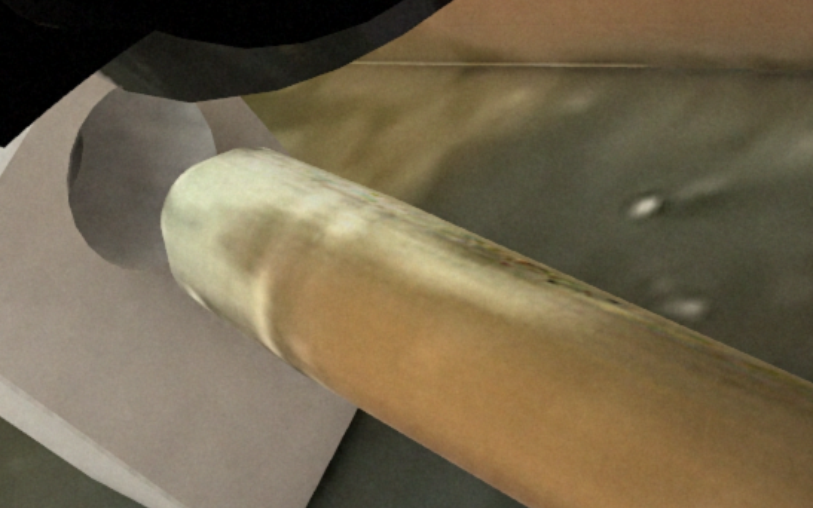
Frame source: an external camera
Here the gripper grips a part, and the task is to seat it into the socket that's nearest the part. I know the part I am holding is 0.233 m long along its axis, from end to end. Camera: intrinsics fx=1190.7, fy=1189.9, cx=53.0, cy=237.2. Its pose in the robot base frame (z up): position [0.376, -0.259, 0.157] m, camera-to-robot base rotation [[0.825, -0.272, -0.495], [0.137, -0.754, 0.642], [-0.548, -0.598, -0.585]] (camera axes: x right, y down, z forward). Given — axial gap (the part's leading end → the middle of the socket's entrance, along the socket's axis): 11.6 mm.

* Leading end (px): (201, 211)
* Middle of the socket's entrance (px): (145, 176)
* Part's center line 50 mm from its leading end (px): (612, 419)
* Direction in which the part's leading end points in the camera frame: [-0.55, -0.35, 0.76]
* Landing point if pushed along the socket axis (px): (132, 194)
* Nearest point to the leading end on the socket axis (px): (216, 191)
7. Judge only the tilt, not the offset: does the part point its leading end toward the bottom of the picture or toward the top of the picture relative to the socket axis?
Up
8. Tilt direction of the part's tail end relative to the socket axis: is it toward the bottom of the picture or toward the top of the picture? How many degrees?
Down, 10°
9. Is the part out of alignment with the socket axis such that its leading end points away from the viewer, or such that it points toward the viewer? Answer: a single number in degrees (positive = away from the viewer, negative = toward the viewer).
1
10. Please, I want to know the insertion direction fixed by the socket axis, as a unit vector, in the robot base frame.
[-0.84, 0.55, 0.00]
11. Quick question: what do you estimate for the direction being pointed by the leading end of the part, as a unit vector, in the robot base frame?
[-0.74, 0.67, 0.07]
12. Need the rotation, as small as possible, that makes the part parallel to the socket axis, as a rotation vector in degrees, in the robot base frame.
[-2, -3, 9]
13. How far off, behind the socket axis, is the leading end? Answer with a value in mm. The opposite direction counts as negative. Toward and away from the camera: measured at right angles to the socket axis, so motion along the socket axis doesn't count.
-2
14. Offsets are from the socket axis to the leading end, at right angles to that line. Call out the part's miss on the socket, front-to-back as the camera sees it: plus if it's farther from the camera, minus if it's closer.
-2 mm
